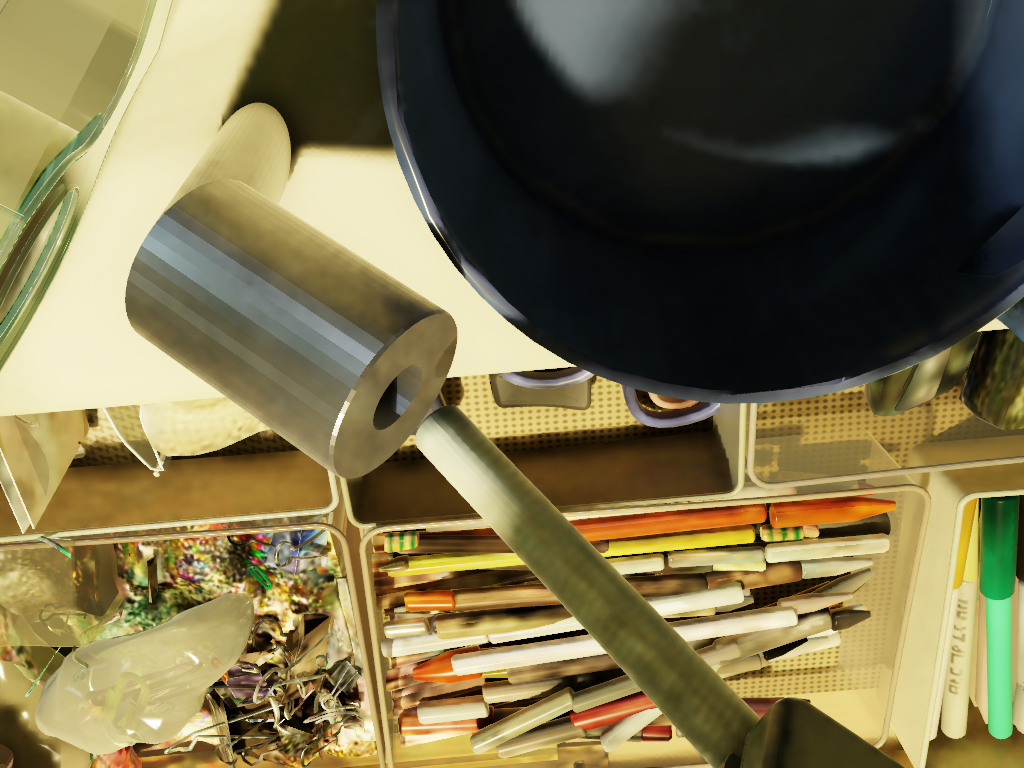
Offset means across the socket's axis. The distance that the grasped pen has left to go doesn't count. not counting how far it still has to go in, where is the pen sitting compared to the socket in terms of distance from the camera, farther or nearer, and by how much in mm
farther, 3 mm

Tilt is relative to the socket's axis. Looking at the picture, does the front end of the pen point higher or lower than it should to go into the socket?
higher

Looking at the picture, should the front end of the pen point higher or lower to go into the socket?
lower

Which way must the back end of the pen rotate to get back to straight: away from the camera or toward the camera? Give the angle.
Away from the camera, 10°

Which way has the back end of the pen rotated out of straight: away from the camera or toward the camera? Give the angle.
Toward the camera, 10°

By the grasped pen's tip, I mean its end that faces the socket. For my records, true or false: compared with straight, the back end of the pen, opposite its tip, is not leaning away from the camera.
True
